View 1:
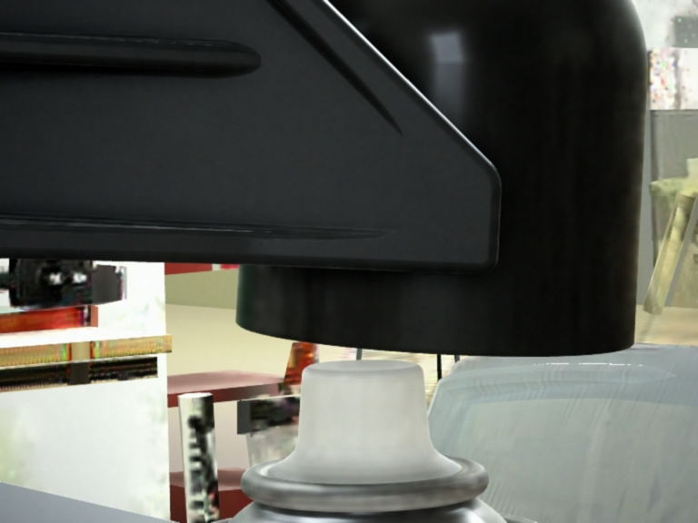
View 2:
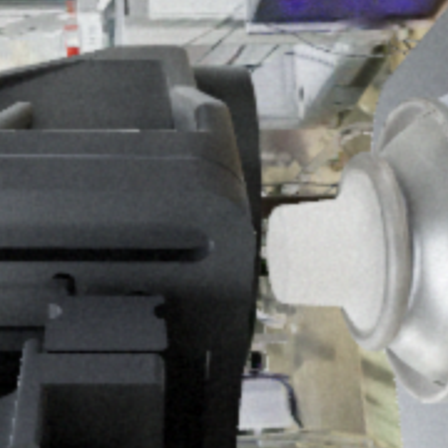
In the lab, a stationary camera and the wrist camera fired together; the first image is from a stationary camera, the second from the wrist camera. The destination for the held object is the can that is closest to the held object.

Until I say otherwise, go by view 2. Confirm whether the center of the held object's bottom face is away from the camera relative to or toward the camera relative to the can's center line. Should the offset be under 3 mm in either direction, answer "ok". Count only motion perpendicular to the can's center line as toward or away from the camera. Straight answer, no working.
away

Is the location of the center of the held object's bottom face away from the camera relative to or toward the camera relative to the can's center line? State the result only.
away
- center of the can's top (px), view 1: (361, 364)

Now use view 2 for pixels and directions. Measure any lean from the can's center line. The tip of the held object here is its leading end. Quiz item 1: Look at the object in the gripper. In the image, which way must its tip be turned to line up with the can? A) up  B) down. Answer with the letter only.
A

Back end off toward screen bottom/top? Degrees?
Toward screen top, 3°
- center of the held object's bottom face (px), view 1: (434, 332)
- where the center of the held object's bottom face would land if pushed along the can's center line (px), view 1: (434, 365)

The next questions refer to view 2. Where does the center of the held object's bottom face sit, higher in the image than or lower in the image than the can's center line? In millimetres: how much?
6.3 mm higher

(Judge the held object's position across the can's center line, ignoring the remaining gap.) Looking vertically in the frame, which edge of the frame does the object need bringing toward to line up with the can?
The bottom edge
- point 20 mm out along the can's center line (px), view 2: (154, 260)
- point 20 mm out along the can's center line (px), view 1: (358, 214)
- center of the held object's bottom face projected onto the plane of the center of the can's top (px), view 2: (265, 218)
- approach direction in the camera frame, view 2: [1.00, -0.04, 0.08]
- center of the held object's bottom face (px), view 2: (240, 219)
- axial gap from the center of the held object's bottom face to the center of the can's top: 4.3 mm

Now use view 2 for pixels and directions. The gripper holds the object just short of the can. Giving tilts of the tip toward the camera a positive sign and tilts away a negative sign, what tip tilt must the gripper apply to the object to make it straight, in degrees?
-3°
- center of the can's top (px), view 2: (275, 255)
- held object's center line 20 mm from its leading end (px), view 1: (442, 180)
